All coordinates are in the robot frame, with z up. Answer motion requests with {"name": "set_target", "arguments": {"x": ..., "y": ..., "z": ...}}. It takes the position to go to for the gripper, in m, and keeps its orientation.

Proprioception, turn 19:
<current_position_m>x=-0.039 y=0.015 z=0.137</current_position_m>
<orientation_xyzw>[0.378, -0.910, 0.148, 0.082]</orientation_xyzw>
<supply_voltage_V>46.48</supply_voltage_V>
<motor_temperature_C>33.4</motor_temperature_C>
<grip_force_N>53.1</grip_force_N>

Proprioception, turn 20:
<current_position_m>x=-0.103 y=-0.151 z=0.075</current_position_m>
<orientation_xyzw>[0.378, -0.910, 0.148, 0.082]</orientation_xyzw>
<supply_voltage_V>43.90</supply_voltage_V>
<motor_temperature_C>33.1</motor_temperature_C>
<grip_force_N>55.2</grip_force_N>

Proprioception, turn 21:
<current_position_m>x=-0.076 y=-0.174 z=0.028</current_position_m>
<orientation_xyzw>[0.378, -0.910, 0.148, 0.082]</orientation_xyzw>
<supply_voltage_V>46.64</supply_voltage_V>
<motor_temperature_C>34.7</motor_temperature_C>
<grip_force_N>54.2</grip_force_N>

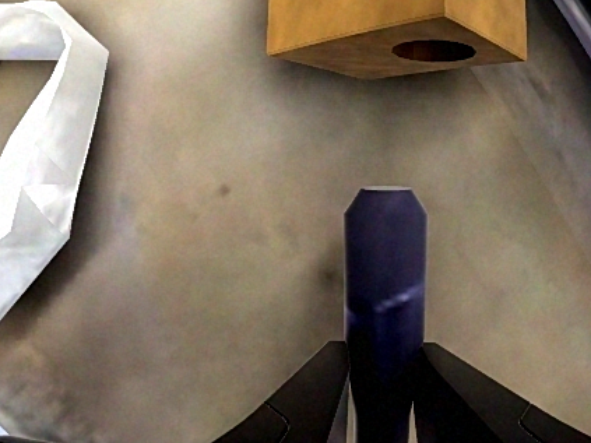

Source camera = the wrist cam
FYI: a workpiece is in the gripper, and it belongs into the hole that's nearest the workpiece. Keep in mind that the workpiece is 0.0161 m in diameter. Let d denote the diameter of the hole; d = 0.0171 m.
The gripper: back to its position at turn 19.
{"name": "set_target", "arguments": {"x": -0.039, "y": 0.015, "z": 0.137}}

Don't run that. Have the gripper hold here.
{"name": "set_target", "arguments": {"x": -0.076, "y": -0.174, "z": 0.028}}
